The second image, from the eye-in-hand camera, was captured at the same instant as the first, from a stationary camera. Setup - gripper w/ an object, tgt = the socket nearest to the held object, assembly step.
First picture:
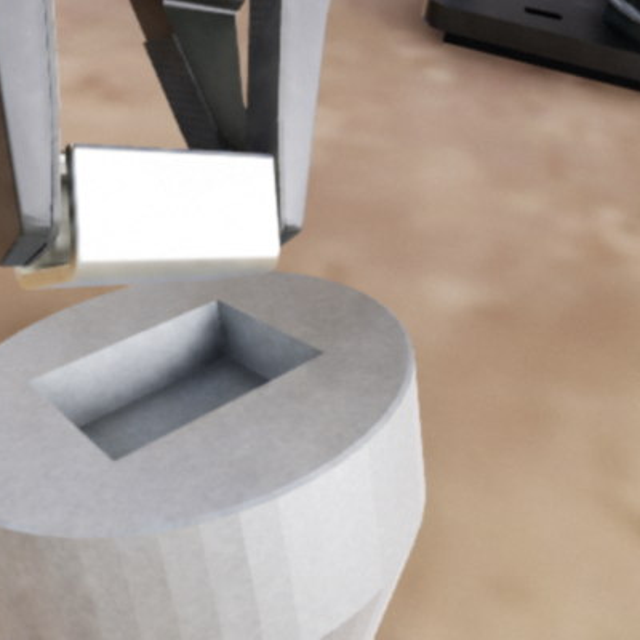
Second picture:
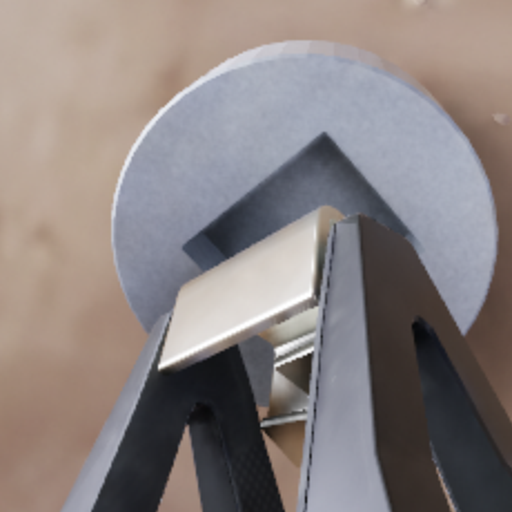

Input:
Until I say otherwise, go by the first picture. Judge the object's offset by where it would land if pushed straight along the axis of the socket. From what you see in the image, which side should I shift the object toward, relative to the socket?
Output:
The right

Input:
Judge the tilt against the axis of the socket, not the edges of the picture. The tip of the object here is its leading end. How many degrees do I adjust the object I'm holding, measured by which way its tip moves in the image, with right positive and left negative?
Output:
8.3°

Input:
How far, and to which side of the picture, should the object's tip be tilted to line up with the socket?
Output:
8.3° to the right

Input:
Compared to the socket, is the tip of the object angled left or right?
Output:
Left.

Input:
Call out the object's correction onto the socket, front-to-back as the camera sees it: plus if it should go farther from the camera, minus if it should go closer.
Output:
+2 mm

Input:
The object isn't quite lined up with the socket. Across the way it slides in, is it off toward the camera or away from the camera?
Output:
toward

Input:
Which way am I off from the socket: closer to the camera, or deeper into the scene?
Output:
Closer to the camera.

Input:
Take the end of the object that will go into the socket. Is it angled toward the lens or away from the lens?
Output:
Toward the lens
